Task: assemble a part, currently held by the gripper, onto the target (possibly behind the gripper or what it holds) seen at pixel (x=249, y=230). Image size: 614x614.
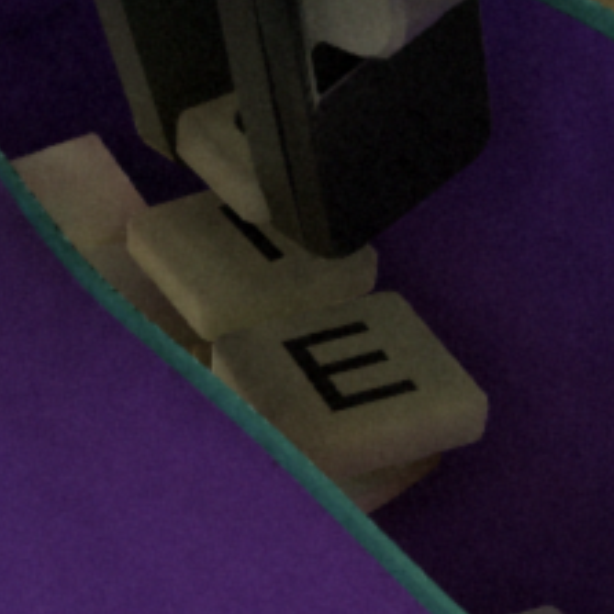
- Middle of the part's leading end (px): (288, 160)
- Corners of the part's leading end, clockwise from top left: (159, 139), (325, 98), (425, 182), (248, 229)
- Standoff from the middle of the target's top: 5 mm
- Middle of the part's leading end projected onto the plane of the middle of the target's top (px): (286, 206)
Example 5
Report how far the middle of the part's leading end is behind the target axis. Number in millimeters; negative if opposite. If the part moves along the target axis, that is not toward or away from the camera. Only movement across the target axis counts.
4
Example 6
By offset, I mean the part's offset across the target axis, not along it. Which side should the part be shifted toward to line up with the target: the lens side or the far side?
the lens side
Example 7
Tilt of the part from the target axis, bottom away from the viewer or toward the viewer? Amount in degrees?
2 deg toward
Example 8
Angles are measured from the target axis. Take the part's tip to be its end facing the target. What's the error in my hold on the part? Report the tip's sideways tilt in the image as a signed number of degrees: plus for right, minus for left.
-3°
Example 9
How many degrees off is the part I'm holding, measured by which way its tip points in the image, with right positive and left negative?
-3°
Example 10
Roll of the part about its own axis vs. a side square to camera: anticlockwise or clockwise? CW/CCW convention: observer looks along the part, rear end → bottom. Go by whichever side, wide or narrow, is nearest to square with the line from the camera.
Anticlockwise
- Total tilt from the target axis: 3 deg
